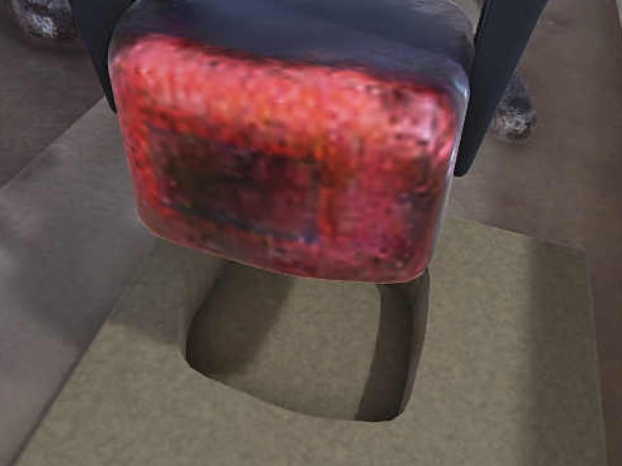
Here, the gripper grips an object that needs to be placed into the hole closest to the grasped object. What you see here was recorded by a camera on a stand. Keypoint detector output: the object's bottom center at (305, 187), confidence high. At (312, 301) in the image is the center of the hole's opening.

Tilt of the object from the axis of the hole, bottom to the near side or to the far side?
near side
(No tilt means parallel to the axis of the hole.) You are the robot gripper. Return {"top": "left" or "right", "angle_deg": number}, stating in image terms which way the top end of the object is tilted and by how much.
{"top": "left", "angle_deg": 4}
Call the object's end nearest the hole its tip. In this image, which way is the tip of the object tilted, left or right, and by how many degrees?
Right, 4 degrees
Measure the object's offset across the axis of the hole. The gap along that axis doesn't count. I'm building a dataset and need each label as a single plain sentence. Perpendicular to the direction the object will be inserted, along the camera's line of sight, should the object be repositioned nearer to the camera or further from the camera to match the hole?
It should be repositioned nearer to the camera.
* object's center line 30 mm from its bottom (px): (308, 49)
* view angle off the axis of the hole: 36°
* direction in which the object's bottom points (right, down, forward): [-0.08, 0.77, 0.63]
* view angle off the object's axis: 57°
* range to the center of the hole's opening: 15.2 cm
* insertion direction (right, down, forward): [-0.16, 0.65, 0.74]
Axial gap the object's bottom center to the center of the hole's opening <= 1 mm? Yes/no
no
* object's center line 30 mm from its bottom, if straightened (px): (319, 62)
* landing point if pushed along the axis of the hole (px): (294, 291)
